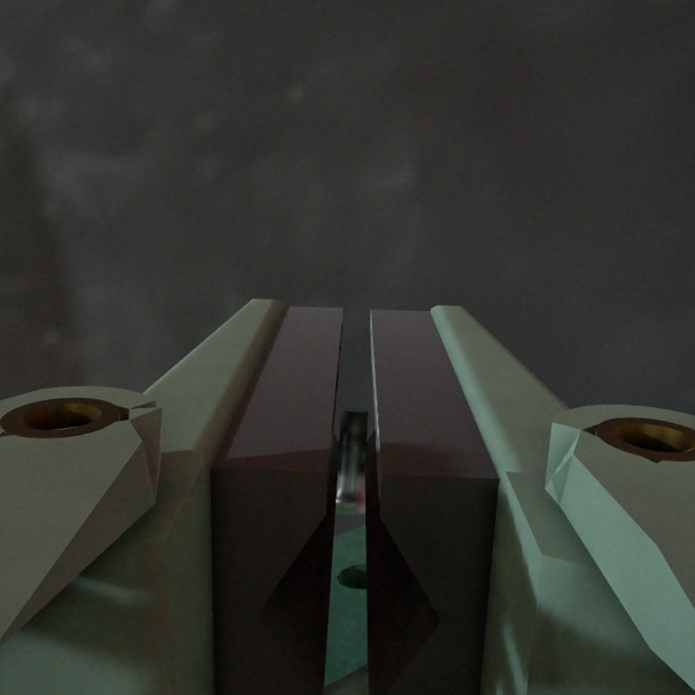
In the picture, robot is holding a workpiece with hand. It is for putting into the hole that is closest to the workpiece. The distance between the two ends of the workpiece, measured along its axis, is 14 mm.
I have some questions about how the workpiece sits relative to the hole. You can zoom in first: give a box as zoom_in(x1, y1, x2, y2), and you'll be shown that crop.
zoom_in(200, 290, 520, 610)
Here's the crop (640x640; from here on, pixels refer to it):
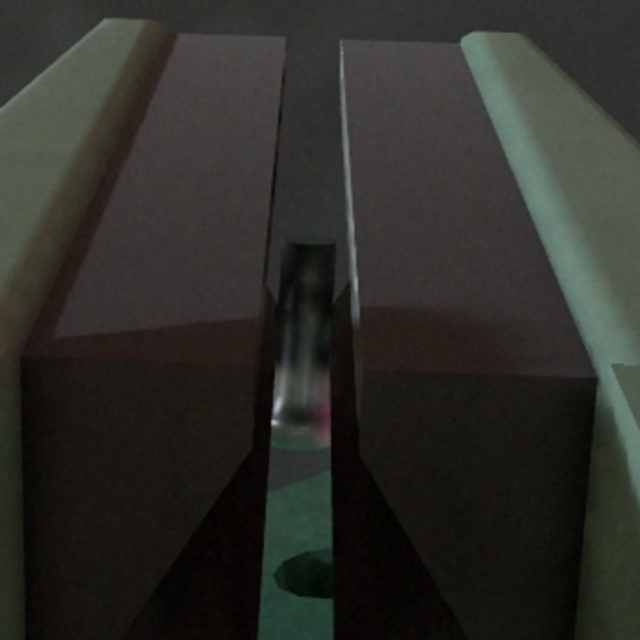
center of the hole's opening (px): (334, 571)
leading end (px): (298, 441)
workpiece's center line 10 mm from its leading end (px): (306, 292)
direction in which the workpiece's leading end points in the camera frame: [-0.05, 0.99, 0.09]
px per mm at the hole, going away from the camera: 6.2
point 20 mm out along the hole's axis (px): (311, 284)

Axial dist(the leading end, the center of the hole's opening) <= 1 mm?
no
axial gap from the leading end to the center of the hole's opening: 9.8 mm
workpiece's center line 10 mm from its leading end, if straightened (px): (286, 293)
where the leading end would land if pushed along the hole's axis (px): (309, 582)

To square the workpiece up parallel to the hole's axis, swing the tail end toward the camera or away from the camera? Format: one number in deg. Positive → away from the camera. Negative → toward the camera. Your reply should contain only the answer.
-1

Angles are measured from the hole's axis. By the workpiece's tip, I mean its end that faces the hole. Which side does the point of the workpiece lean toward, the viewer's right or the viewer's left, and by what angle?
The viewer's left, 7°

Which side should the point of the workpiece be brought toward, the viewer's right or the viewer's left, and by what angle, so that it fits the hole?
The viewer's right, 7°

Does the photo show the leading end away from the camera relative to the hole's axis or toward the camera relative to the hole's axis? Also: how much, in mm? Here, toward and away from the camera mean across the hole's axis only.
toward, 1.5 mm

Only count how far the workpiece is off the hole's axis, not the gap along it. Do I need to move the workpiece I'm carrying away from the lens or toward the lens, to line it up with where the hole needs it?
I need to move it away from the lens.

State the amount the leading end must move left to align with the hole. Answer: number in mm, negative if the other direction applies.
-1.7

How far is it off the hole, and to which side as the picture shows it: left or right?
1.7 mm to the left
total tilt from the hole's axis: 8°
